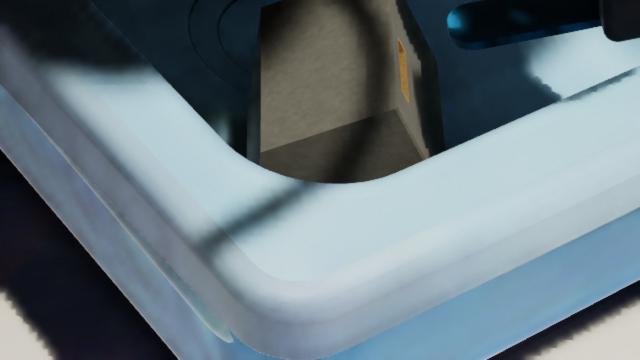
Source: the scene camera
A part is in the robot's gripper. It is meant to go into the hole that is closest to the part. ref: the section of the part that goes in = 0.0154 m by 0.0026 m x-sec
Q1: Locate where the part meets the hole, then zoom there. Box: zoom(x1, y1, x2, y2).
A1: zoom(270, 0, 630, 360)
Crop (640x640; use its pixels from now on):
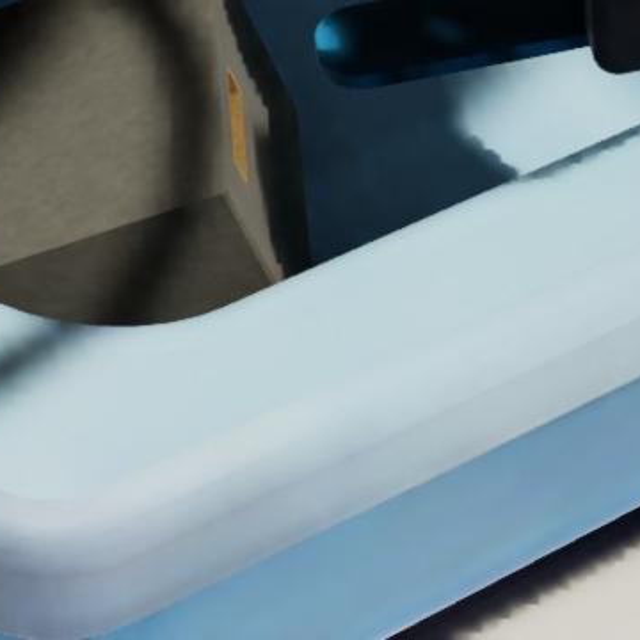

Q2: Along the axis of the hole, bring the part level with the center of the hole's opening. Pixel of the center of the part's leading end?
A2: [225, 84]

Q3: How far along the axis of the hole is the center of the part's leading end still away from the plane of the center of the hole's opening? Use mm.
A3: 12.9 mm

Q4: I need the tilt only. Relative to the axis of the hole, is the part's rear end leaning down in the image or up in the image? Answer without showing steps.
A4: down

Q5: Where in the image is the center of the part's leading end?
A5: [316, 54]

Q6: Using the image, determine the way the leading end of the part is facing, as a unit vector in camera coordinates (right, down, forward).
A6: [-0.98, 0.18, 0.05]

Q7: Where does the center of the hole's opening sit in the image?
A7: [237, 124]

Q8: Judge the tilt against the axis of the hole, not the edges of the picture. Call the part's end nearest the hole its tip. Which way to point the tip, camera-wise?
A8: Away from the camera.

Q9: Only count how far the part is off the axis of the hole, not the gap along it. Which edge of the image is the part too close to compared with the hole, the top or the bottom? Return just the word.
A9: top

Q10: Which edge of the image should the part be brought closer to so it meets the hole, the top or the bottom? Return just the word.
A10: bottom

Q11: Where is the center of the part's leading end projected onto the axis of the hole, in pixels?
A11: [328, 93]
